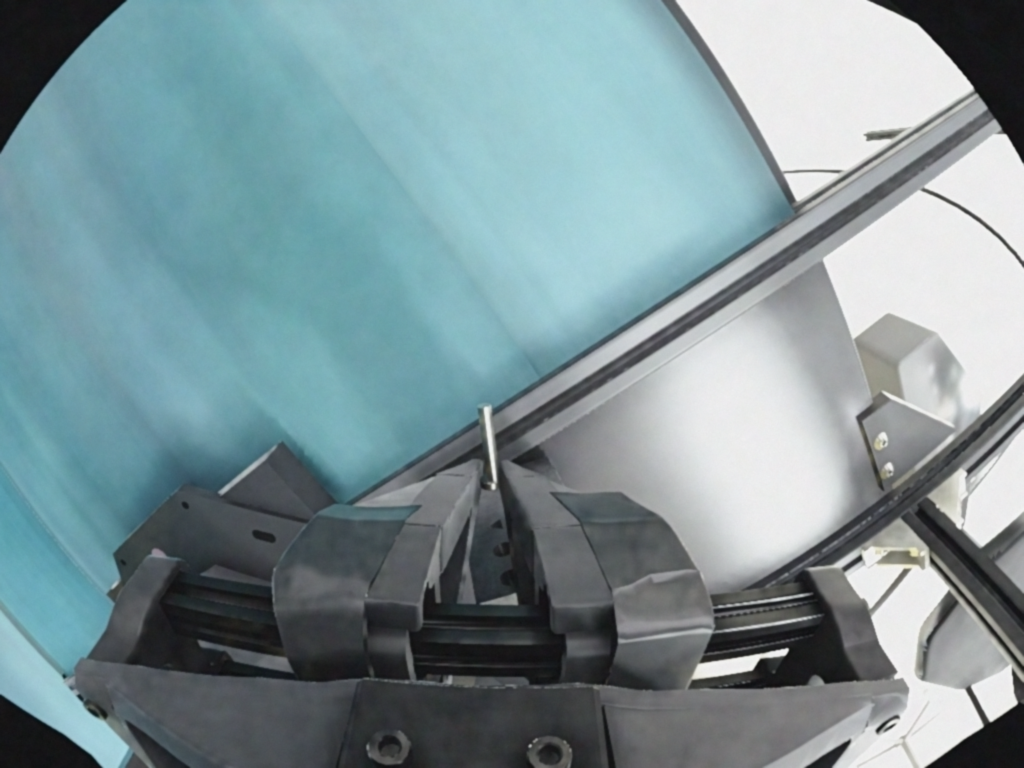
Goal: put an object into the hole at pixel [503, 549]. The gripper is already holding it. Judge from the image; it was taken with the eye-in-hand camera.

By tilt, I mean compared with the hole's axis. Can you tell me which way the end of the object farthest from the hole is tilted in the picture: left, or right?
Right
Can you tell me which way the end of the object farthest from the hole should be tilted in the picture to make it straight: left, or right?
Left
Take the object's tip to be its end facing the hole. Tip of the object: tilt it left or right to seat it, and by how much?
Right by 8°
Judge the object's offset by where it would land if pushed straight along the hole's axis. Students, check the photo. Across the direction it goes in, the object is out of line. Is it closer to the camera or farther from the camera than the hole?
Farther
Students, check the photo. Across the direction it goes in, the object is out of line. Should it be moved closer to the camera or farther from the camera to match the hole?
Closer
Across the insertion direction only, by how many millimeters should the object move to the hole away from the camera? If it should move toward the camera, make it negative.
-6 mm
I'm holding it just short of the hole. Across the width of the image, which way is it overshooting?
To the right.
